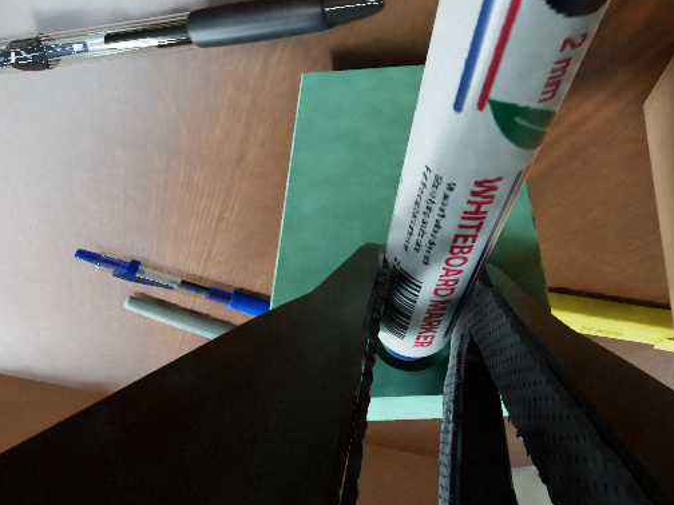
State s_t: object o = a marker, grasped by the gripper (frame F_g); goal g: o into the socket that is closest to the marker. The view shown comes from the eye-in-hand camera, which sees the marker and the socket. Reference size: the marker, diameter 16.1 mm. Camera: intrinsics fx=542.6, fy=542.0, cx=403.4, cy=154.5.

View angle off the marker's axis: 24°
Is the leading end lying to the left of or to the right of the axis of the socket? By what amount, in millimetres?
1 mm left
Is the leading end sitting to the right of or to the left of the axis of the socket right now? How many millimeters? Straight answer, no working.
1 mm left
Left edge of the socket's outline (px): (368, 334)
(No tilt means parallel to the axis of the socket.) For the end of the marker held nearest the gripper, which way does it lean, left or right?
right
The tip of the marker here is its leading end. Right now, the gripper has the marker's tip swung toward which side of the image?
Left
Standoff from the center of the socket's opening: 1 mm
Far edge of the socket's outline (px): (403, 284)
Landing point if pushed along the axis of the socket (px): (407, 336)
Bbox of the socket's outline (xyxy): [368, 282, 457, 371]
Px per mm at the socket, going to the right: 4.8
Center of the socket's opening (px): (412, 325)
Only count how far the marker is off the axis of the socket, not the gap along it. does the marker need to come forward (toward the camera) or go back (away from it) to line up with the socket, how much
back, 2 mm
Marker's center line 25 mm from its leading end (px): (427, 274)
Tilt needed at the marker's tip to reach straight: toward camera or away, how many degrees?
Away, 2°
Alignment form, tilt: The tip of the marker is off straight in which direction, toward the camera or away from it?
The tip is off straight by 2° toward the camera.
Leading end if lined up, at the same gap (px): (412, 322)
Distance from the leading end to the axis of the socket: 3 mm
